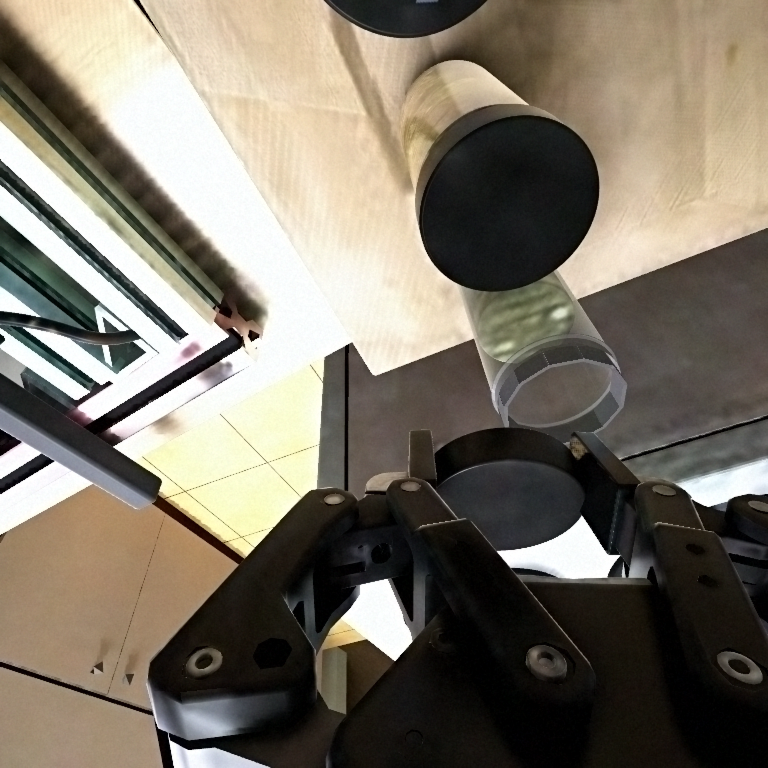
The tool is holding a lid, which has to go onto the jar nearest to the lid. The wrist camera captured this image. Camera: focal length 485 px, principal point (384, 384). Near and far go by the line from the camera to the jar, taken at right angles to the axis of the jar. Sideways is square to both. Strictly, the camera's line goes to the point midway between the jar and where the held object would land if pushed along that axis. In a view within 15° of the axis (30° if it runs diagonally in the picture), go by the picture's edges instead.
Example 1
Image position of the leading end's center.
(498, 478)
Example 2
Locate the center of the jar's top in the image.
(564, 406)
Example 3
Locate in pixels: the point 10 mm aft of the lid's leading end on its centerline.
(502, 503)
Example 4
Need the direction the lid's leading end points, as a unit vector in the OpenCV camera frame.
[0.04, -0.67, 0.74]
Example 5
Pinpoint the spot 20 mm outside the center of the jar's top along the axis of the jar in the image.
(584, 448)
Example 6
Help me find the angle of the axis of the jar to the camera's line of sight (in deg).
49 degrees
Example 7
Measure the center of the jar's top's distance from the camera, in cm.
18.7 cm
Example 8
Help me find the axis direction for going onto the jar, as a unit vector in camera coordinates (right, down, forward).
[-0.05, -0.66, 0.75]
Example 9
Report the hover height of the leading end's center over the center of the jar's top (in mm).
23.4 mm
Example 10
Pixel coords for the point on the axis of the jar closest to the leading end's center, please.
(588, 456)
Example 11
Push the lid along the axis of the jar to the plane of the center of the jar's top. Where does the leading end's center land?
(483, 427)
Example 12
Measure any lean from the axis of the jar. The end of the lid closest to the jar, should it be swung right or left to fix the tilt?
It should be swung left.
